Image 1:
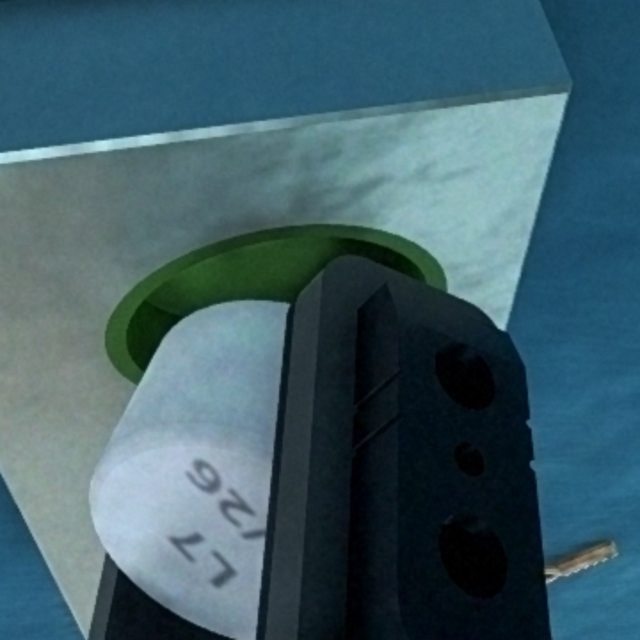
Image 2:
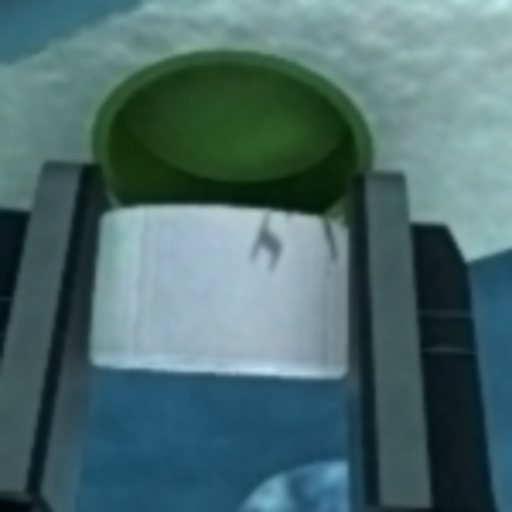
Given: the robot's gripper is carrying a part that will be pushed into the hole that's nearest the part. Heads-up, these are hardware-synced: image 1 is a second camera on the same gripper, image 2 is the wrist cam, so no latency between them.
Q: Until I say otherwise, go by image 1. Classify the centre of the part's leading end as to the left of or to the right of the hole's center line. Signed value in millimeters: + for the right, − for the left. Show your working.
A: Leading end at (292, 412), hole at (281, 323)
Gap along the axis ≈ 11.1 mm
Pushed straight in, it lands at (278, 321)
Its miss has a component of 3.2 px to the left
Scale that way ≈ 8.82 px/mm
Offset = 3.2 / 8.82 = 0.4 mm
Answer: -0.4
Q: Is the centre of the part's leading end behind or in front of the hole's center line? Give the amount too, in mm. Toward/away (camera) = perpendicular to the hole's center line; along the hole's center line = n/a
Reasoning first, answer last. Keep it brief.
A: Image 1: leading end at (292, 412), hole at (281, 323)
Image 2: leading end at (225, 224), hole at (231, 155)
Let g be the gap along the axis, d the offset away from image 1's camera, and s the offset to the right in image 1
s ≈ -0.4 mm
In image 1 it looks 9.5 mm out along the axis: 0.88 g + 0.48 d = 9.5
In image 2 it looks 8.6 mm out along the axis: 0.74 g - 0.41 d - 0.53 s = 8.6
Solving: g = 11.1 mm, d = -0.5 mm
Answer: in front, 0.5 mm
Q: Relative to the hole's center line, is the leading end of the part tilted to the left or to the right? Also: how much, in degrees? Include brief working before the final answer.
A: Leading end at (292, 412)
10 mm back along its center line: (261, 486)
If it were straight, that would be at (306, 502)
The difference has a component of 42.4 px to the left
At about 9.98 px/mm, that's 42.4 / 9.98 = 4.2 mm
Its back end leans asin(4.2 / 10) = 25° that way, so its leading end points to the right
Answer: right, 25°
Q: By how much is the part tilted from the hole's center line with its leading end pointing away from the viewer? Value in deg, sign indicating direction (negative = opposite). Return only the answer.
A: 19
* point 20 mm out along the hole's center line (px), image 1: (309, 493)
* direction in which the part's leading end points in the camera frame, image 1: [0.23, -0.51, 0.83]
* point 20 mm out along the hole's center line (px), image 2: (221, 281)
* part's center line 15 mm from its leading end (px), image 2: (217, 351)
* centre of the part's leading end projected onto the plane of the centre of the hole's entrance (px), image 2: (230, 158)
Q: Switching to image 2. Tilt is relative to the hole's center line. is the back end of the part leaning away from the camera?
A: yes
